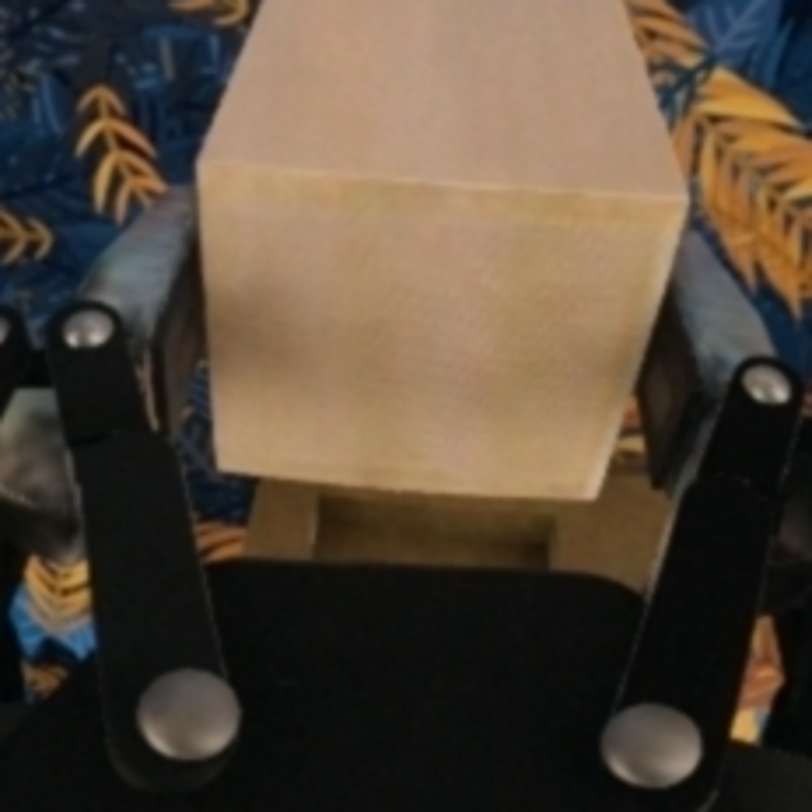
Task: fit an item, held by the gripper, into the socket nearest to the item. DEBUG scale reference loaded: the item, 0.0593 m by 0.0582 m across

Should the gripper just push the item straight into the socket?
Not yet. Tilt the item's rear end 2° away from the camera, pivoting on its leading end. Move the item 0.010 m right and 0.004 m away from the camera. Then guide it straight in.
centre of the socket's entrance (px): [430, 602]
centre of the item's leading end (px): [415, 362]
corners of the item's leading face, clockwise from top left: [273, 244], [568, 267], [596, 501], [216, 471]
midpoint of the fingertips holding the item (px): [430, 231]
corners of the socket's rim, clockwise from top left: [317, 494], [557, 513], [564, 717], [278, 695]
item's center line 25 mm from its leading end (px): [427, 255]
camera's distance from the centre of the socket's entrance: 24.5 cm
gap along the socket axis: 0.084 m
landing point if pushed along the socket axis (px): [386, 611]
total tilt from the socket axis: 2°
